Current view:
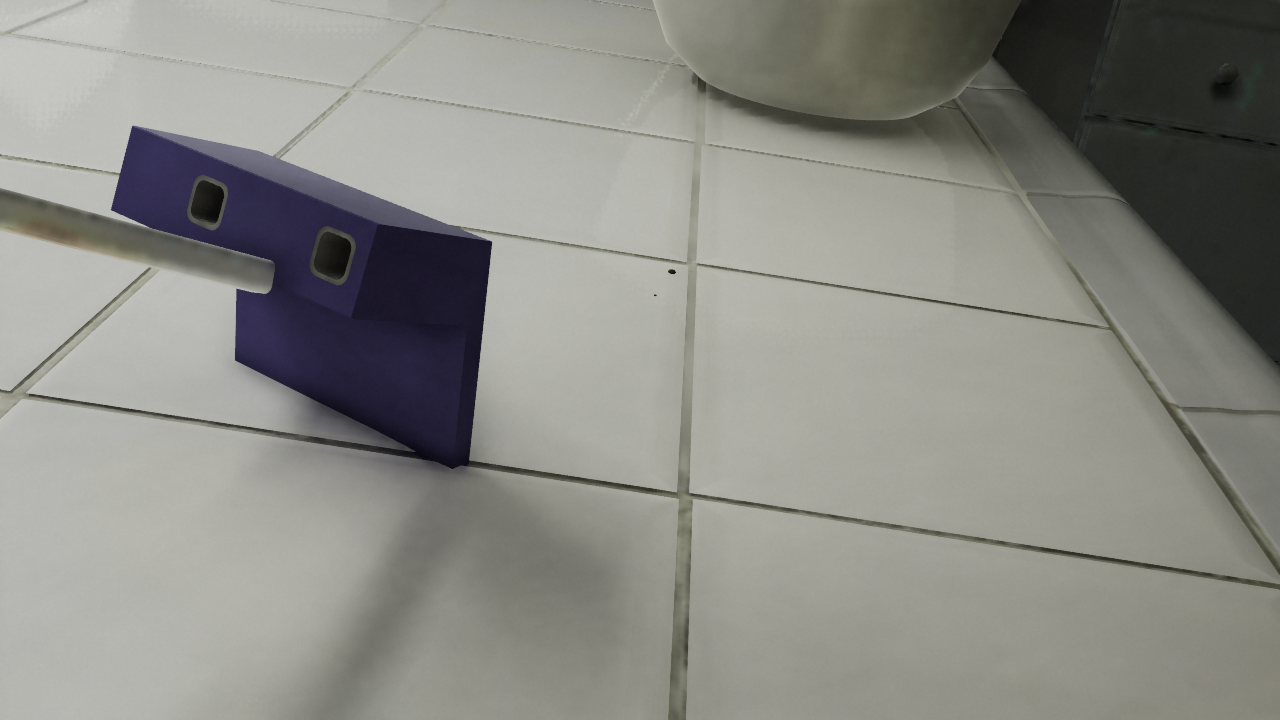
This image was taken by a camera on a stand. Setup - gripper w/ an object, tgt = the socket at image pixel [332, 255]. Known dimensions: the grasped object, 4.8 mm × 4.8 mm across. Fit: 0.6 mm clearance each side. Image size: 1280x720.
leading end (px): (260, 276)
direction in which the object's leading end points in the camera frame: [0.44, 0.12, 0.89]
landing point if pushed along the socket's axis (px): (274, 277)
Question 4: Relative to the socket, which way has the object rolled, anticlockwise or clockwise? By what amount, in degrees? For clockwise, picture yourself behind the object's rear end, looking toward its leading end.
13° anticlockwise
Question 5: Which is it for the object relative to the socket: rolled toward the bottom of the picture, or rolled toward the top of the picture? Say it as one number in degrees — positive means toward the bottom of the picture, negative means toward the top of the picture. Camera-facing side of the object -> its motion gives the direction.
-13
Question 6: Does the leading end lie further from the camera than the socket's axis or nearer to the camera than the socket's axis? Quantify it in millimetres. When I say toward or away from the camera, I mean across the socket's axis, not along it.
10.5 mm further
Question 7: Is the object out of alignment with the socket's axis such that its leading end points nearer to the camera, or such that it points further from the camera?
further
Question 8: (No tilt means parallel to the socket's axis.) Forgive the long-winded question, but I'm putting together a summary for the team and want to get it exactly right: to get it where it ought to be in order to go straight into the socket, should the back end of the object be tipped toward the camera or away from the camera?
Away
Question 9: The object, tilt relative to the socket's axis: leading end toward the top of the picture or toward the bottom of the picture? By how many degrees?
7° down
